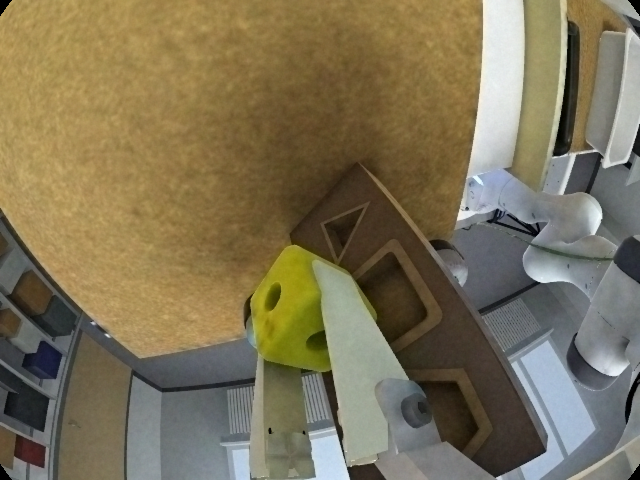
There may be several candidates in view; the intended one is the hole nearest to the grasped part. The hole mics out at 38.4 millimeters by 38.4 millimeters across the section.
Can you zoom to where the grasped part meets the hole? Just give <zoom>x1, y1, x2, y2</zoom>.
<zoom>250, 200, 530, 480</zoom>
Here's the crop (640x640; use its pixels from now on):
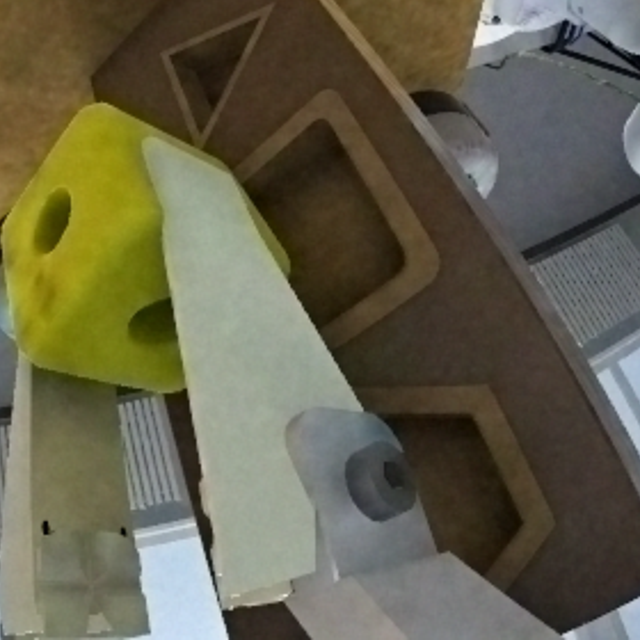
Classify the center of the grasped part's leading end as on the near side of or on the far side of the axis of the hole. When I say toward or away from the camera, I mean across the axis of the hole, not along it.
Far side
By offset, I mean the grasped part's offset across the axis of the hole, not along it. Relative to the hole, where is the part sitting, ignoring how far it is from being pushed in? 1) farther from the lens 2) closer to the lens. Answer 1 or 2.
1
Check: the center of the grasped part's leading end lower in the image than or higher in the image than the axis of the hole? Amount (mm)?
11.6 mm lower
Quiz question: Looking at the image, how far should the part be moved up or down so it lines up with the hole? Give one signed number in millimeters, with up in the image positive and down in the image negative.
+11.6 mm
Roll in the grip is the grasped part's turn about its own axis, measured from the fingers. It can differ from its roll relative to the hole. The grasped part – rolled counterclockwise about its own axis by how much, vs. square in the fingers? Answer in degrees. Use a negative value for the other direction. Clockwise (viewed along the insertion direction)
12
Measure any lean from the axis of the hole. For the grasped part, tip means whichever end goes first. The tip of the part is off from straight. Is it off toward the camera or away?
toward
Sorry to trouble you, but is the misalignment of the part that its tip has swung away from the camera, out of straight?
No
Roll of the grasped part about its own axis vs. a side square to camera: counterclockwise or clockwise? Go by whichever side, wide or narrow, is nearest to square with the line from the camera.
Clockwise
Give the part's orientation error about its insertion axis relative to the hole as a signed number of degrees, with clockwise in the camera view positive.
-11°
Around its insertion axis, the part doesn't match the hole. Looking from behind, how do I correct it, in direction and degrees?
Clockwise by 11°
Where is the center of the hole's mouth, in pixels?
(287, 242)
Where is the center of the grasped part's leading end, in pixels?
(207, 277)
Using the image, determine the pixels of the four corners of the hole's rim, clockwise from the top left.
(194, 224), (323, 112), (411, 264), (245, 377)
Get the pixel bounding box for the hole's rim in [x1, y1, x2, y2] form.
[194, 112, 411, 377]
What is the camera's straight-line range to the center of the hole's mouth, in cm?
12.0 cm
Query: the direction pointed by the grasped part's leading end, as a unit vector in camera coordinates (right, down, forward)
[0.77, 0.42, 0.48]
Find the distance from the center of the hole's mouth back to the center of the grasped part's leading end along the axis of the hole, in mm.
8.3
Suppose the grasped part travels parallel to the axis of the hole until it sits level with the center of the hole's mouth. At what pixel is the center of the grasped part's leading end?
(234, 286)
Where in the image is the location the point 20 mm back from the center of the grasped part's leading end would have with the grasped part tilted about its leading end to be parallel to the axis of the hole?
(128, 251)
